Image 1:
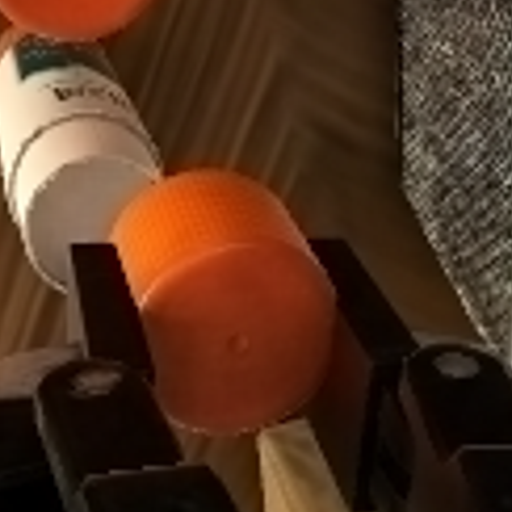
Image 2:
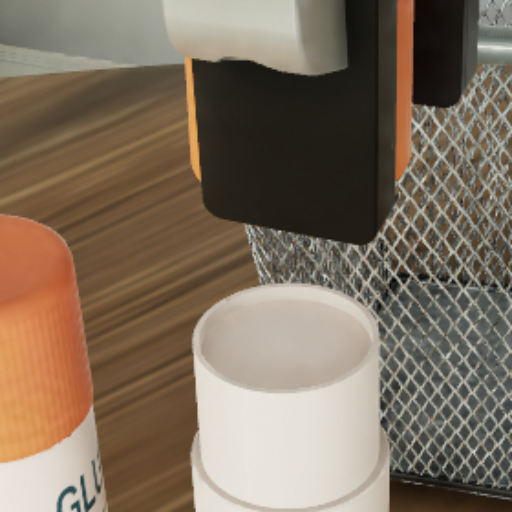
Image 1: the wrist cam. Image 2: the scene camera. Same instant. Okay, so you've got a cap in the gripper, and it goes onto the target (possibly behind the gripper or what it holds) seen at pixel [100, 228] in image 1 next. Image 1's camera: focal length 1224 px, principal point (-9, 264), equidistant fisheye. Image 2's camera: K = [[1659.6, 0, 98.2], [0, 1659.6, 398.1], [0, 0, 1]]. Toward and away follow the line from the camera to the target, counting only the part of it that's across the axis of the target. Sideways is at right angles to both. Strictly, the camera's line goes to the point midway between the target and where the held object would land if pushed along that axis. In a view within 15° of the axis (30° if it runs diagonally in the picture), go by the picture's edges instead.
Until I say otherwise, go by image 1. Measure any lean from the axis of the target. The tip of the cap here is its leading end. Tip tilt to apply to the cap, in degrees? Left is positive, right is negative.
+2°
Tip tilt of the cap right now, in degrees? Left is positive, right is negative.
-2°
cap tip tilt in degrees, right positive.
2
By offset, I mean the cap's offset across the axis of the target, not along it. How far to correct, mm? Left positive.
11.8 mm
